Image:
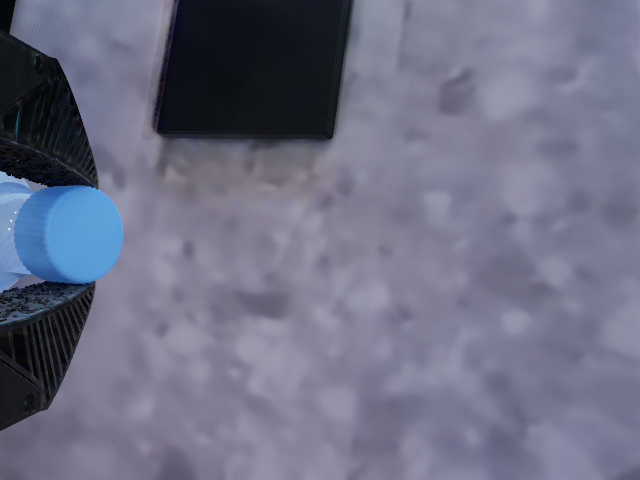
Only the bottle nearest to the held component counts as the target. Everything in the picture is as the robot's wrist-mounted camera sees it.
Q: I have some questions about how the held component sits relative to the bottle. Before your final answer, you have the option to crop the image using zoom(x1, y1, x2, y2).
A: zoom(0, 140, 150, 290)
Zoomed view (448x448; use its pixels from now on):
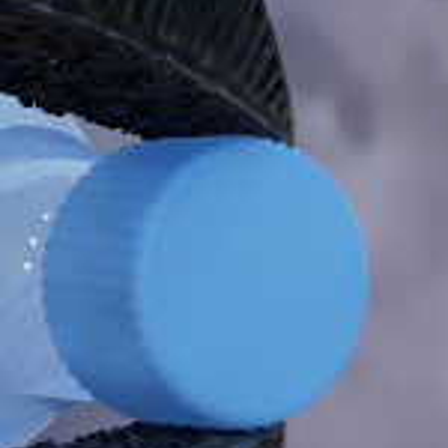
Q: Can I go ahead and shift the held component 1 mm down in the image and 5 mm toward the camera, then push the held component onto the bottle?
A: No. Tilt the held component's back end 3 deg down in the image and 3 deg away from the camera, pivoting on its leading end. Then make that move, and guide it straight on.
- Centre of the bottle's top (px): (96, 281)
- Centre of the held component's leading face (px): (171, 281)
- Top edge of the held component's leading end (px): (182, 140)
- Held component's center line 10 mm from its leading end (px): (236, 282)
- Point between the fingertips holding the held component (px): (236, 283)
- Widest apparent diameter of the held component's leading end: 285 px
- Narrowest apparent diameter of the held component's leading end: 244 px
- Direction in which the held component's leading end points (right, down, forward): [-0.88, -0.02, 0.47]
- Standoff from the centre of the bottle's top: 5 mm
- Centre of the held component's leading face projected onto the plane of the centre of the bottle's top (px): (137, 278)
